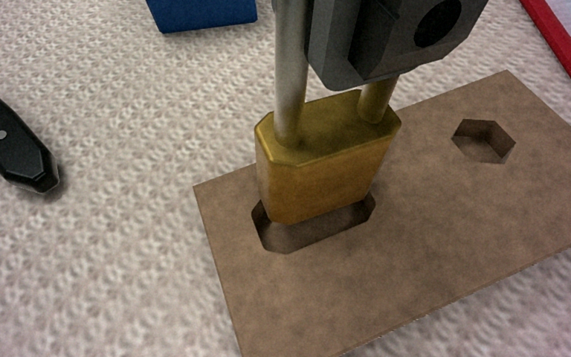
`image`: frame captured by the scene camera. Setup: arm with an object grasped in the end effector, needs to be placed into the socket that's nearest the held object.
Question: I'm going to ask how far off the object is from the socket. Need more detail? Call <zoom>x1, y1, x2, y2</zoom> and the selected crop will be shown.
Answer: <zoom>190, 70, 450, 330</zoom>
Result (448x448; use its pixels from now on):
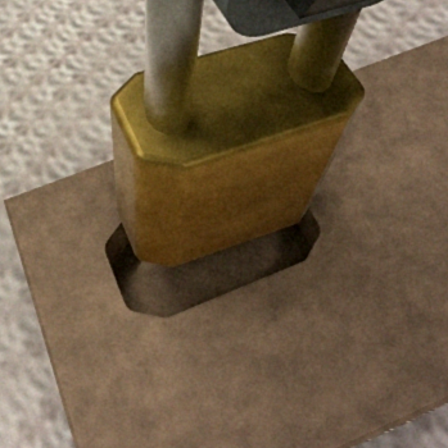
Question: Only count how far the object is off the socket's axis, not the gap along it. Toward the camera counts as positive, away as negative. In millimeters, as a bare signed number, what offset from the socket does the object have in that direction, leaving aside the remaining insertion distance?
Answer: -6
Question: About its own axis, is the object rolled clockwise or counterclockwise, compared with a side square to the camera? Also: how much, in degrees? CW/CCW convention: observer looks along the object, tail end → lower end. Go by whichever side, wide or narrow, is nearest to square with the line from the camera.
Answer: 35.0° counterclockwise
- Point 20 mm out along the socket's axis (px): x=211, y=184
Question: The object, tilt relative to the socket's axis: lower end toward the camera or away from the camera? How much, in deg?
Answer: 2.2° toward
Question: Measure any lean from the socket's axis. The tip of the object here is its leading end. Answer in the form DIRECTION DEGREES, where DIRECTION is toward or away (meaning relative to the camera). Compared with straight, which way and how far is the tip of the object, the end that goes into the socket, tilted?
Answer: toward 2.2
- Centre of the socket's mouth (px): x=211, y=238
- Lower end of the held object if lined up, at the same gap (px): x=211, y=232
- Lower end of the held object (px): x=215, y=205
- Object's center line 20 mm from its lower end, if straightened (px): x=216, y=145
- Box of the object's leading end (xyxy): [119, 151, 310, 266]
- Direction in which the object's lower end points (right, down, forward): [-0.03, 0.53, 0.85]
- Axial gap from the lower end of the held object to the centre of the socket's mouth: 3 mm
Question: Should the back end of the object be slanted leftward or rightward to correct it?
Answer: It should be slanted leftward.
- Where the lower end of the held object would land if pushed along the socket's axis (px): x=215, y=211
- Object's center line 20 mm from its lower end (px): x=229, y=141
